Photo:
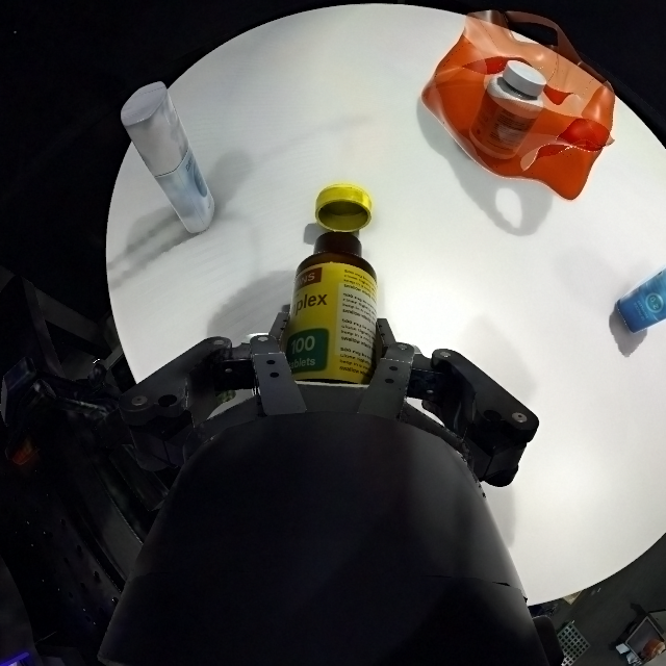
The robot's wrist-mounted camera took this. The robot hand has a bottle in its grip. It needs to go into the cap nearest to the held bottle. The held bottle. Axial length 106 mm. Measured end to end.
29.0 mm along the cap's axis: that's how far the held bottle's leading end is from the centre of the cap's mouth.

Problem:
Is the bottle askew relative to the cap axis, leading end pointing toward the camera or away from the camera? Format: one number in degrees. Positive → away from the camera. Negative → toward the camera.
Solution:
11
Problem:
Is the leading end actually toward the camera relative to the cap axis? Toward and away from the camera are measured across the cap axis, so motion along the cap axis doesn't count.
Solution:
yes
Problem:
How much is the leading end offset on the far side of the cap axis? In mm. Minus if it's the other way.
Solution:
-5
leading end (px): (338, 247)
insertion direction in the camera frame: [0.06, -0.96, 0.28]
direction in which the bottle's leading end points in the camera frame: [0.06, -0.89, 0.46]
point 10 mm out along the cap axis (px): (342, 228)
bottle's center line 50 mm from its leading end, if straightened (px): (333, 320)
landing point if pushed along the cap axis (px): (340, 212)
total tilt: 11°
